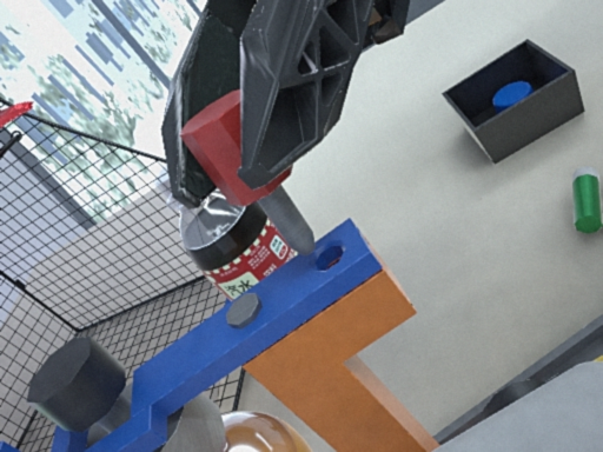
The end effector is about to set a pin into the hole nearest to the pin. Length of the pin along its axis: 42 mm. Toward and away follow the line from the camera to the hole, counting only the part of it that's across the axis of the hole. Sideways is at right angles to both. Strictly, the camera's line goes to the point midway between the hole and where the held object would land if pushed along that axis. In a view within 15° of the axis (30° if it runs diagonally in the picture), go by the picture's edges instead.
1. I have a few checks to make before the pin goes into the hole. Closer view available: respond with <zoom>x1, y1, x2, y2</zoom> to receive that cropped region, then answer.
<zoom>210, 160, 380, 330</zoom>
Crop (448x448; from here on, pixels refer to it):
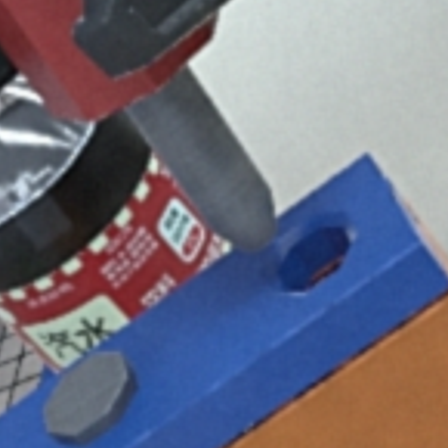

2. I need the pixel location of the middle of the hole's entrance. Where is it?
[308, 252]

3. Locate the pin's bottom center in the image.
[261, 240]

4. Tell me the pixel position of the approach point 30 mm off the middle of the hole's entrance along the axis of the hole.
[124, 31]

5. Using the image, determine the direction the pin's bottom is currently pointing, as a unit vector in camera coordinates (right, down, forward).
[0.51, 0.75, 0.42]

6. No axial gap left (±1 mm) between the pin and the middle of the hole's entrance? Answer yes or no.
No

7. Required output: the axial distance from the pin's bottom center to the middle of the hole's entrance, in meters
0.005 m

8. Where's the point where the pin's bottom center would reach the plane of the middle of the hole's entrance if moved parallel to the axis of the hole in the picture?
[286, 270]

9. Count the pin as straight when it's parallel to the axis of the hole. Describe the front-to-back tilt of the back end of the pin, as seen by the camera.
Leaning away from the camera

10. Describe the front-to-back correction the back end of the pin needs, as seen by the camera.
Leaning toward the camera

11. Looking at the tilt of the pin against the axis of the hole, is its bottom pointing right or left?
Left

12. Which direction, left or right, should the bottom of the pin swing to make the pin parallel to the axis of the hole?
Right

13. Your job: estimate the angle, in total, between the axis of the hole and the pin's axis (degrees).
7°
